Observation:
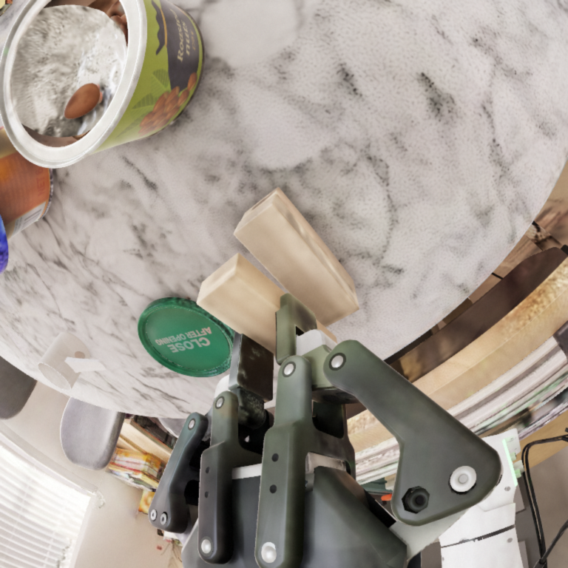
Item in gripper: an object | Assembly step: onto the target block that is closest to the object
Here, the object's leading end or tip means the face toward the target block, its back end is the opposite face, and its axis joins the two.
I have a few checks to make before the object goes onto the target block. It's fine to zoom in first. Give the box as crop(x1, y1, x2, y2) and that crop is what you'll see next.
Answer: crop(120, 120, 410, 410)
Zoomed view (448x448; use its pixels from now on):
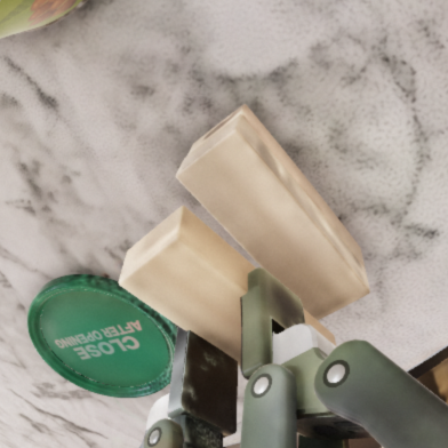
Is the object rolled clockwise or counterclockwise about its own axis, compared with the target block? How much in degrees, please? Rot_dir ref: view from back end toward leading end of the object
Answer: counterclockwise, 1°
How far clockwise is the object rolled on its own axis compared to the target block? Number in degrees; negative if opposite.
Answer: -1
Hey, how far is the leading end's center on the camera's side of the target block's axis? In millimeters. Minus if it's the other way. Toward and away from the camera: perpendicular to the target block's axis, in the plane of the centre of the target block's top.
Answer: -16
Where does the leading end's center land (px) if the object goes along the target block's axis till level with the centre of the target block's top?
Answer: (243, 275)
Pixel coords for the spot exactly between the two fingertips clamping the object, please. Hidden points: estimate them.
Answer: (240, 308)
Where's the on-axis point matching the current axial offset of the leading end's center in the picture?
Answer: (280, 260)
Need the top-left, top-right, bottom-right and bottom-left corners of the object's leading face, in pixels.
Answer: (126, 250), (183, 203), (335, 334), (281, 363)
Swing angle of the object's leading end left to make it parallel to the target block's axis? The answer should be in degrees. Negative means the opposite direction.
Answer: -6
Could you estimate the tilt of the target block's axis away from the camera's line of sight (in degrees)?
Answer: 33°
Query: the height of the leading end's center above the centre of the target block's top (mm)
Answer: 12 mm
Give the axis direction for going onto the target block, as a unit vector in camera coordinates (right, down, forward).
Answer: [0.07, -0.57, 0.82]
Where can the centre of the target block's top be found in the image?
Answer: (280, 239)
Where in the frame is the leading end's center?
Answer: (240, 297)
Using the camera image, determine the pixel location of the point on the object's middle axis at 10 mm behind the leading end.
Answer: (240, 320)
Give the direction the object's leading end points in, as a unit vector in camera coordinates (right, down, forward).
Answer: [-0.04, -0.64, 0.77]
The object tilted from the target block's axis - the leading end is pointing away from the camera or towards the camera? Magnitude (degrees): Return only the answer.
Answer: towards, 4°
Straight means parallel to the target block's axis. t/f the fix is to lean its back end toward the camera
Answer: true
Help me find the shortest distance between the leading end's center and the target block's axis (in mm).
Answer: 20 mm
